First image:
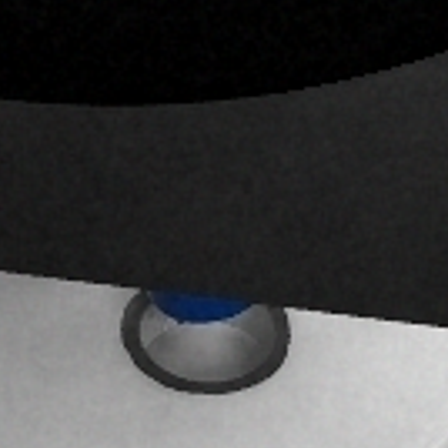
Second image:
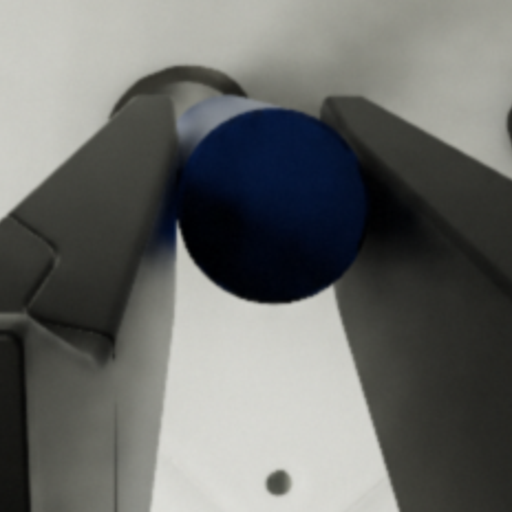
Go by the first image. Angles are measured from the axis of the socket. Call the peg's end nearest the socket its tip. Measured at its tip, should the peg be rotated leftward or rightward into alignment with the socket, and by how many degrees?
Leftward, 13°
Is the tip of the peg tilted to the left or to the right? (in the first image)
The tip is tilted to the right.
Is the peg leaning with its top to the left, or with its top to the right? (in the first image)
Top to the left
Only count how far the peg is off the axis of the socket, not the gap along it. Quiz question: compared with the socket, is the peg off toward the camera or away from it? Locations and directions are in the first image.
Away from it
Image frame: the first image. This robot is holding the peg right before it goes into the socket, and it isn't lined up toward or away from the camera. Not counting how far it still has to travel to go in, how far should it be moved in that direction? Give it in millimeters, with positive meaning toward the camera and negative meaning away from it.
+5.3 mm
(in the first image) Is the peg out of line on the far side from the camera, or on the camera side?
On the far side from the camera, 5.3 mm.
